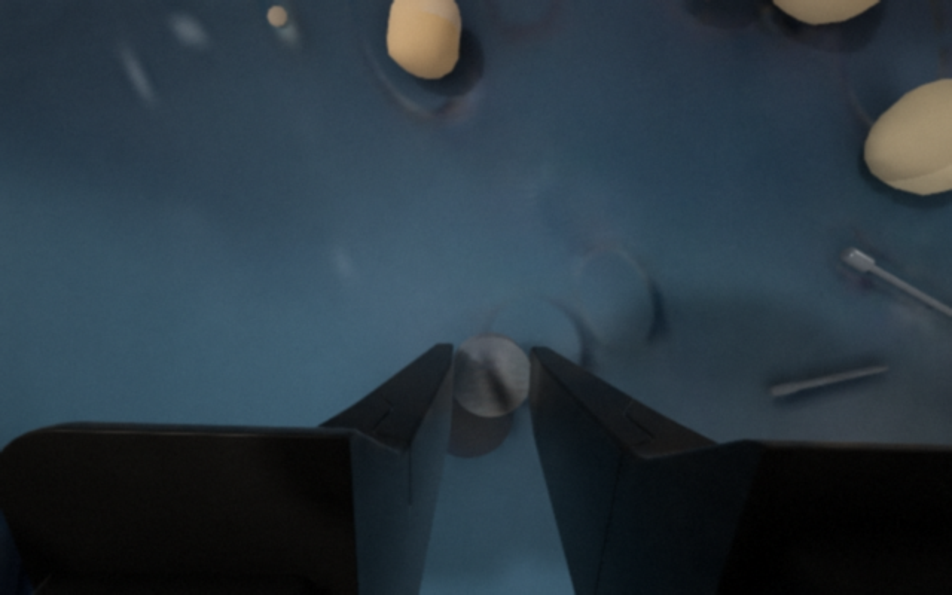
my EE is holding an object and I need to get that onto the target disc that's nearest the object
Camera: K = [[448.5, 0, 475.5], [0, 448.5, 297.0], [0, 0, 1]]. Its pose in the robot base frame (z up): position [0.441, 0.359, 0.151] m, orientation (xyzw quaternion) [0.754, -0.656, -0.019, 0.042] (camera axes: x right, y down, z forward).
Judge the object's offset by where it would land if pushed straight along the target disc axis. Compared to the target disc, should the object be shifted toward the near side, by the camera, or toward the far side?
Toward the far side, 21.5 mm.
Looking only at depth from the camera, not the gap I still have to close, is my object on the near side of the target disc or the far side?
It's on the near side.
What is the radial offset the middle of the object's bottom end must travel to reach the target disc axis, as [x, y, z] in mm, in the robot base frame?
[-22.6, 2.0, 0.0]
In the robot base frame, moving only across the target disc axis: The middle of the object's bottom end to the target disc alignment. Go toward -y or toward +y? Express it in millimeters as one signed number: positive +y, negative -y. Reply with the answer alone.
+2.0
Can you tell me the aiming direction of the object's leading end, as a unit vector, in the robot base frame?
[0.03, 0.02, -1.00]
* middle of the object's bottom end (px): (489, 370)
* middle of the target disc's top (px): (468, 414)
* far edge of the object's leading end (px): (493, 408)
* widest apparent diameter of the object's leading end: 79 px
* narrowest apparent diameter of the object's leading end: 76 px
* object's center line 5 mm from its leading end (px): (490, 376)
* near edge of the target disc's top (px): (463, 369)
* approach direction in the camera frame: [-0.03, -0.09, 1.00]
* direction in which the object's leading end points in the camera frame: [-0.04, -0.12, 0.99]
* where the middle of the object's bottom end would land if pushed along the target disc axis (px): (484, 347)
